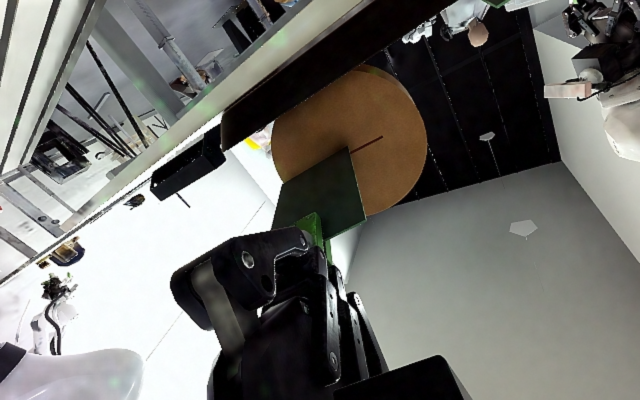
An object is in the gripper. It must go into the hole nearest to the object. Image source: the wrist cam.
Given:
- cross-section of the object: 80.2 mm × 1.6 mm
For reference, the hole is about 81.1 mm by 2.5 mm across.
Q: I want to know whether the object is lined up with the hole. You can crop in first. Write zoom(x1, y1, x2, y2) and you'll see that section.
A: zoom(190, 50, 420, 280)
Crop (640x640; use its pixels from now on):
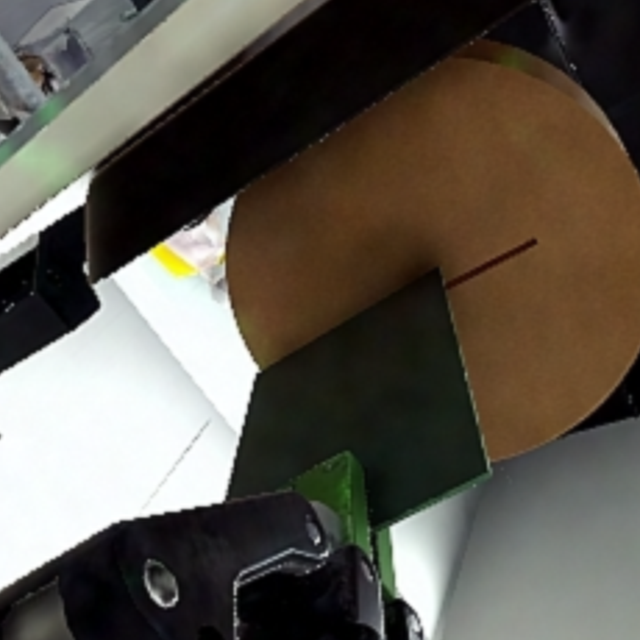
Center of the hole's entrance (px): (431, 294)
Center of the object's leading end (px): (344, 323)
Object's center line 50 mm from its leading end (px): (341, 393)
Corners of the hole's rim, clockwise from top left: (337, 339), (535, 237), (538, 243), (340, 344)
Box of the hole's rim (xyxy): [337, 237, 538, 344]
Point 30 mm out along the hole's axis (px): (423, 331)
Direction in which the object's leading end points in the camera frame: [0.00, -0.54, 0.84]
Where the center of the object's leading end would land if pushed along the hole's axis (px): (347, 316)
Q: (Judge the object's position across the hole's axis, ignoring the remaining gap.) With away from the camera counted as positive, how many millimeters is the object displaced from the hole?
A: 19.1 mm
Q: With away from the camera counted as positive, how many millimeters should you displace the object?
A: -19.1 mm
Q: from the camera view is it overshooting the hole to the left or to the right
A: to the left
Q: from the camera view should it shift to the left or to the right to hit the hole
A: to the right
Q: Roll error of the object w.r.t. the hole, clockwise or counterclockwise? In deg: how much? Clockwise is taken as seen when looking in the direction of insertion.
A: Counterclockwise, 0.1°
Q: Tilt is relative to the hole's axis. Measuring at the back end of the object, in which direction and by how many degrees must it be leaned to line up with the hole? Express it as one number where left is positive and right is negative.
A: +9.1°
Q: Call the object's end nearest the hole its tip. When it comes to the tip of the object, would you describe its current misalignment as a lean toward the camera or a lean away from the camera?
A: Away
